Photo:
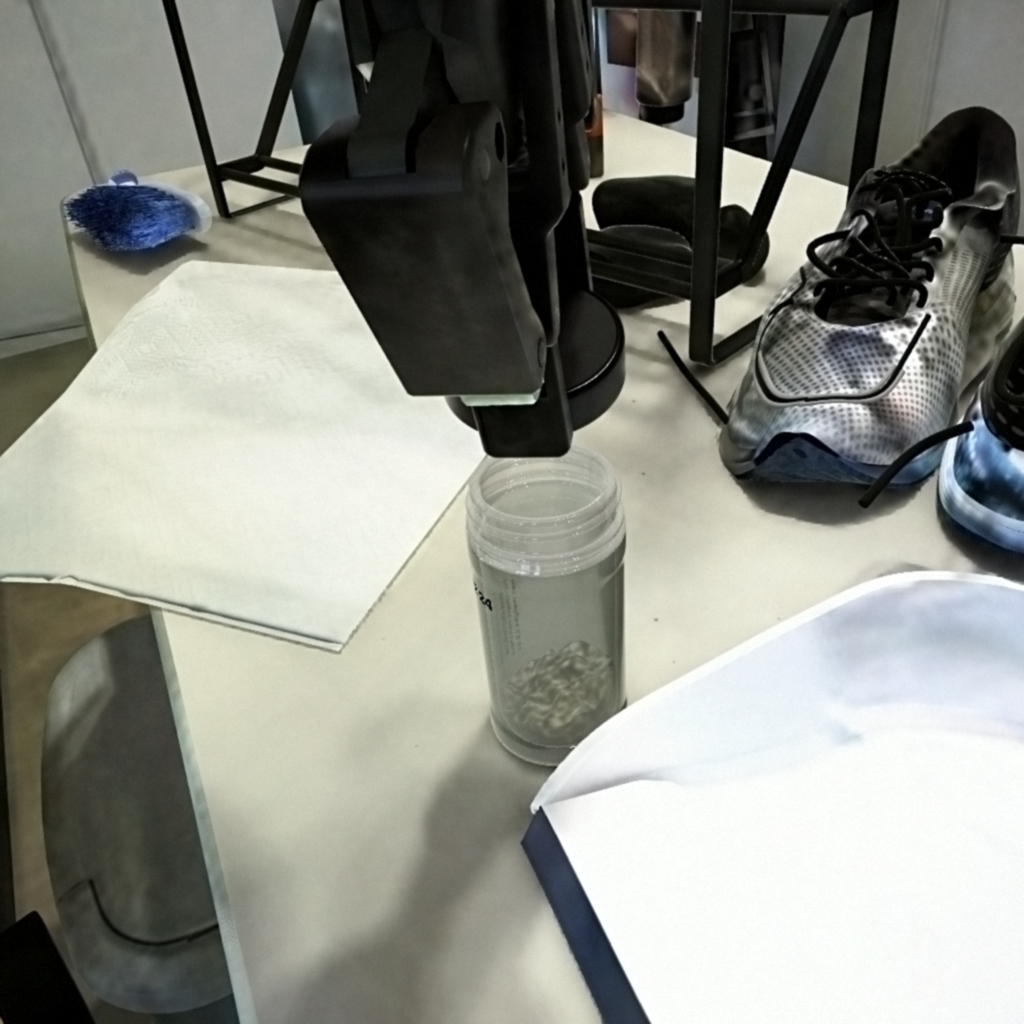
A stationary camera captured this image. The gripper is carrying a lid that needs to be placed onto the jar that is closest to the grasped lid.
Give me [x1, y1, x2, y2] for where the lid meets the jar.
[390, 230, 740, 580]
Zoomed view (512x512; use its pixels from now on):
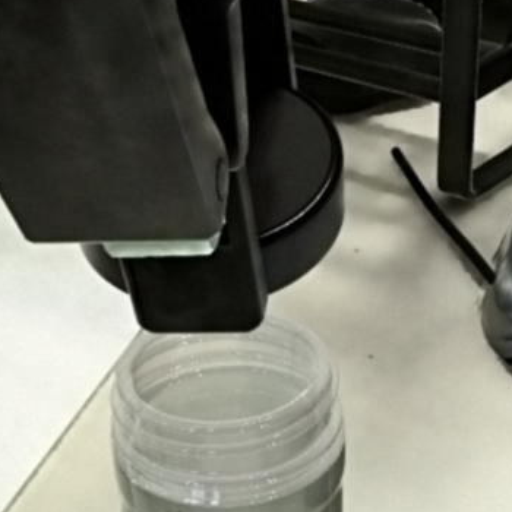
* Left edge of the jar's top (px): (113, 371)
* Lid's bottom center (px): (209, 210)
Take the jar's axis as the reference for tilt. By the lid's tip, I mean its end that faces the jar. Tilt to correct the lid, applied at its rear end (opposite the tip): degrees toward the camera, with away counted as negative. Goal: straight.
-15°
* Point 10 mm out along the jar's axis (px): (219, 320)
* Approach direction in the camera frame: [0.08, 0.81, 0.58]
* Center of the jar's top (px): (222, 363)
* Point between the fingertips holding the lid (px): (227, 228)
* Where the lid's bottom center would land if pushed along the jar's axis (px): (219, 353)
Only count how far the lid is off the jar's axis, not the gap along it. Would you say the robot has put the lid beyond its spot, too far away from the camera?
Yes
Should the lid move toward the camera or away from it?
toward
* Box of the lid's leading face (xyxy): [76, 123, 344, 309]
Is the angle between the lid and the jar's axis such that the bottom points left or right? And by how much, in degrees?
Right, 2°
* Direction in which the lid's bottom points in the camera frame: [0.10, 0.62, 0.78]
